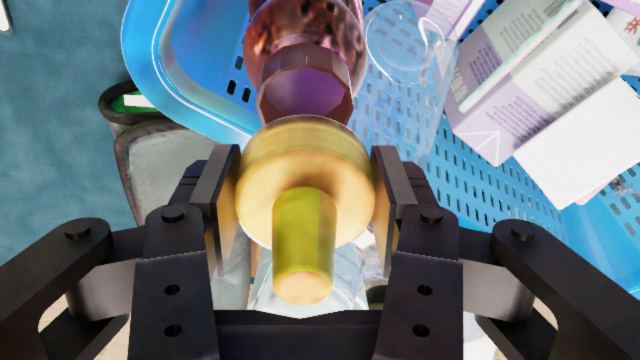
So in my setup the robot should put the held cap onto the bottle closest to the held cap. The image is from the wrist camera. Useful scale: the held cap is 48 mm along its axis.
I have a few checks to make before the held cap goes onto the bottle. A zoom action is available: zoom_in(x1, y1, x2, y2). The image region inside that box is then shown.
zoom_in(140, 0, 490, 350)
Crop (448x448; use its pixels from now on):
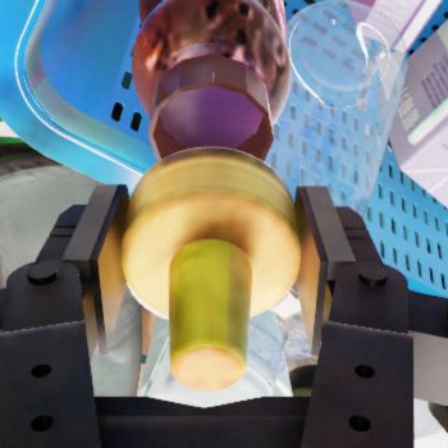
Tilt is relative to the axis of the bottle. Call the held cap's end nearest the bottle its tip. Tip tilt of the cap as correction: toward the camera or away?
As correction, the tip should be tilted 3° toward the camera.
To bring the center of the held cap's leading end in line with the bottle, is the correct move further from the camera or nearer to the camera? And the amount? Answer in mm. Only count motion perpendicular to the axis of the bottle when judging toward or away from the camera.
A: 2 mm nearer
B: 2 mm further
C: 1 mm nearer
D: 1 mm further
A
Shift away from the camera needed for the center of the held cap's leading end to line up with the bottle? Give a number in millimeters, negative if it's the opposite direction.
-2
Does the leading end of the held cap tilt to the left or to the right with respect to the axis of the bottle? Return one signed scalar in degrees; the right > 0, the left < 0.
+1
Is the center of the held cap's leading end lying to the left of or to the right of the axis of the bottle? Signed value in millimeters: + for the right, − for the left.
+1
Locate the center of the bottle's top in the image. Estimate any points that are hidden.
(210, 137)
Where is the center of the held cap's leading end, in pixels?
(212, 214)
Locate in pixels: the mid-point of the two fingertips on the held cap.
(211, 231)
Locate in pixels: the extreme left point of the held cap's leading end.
(130, 212)
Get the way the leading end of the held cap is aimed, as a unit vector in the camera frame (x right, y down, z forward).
[-0.01, -0.64, 0.77]
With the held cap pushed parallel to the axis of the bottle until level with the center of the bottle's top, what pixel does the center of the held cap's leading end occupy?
(212, 144)
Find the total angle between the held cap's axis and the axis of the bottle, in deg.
3
